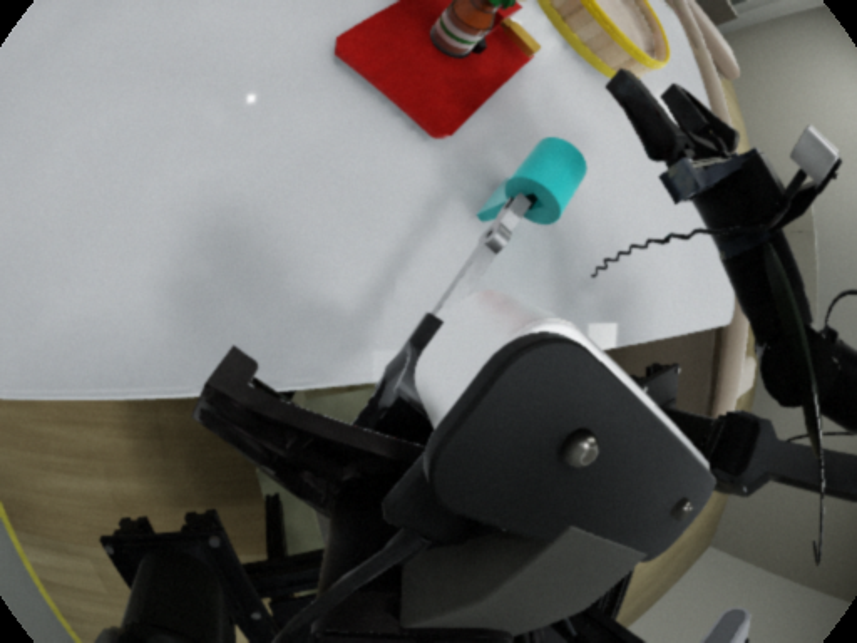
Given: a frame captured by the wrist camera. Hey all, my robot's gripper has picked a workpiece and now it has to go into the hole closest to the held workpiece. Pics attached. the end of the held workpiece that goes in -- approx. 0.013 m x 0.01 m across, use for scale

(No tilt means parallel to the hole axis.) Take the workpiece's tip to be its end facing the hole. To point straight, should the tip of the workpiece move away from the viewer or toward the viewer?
away

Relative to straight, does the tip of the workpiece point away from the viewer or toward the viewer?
toward

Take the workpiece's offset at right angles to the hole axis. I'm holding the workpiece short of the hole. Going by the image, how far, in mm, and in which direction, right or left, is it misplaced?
6 mm, left

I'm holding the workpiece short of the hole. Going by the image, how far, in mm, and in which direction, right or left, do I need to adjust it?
6 mm, right
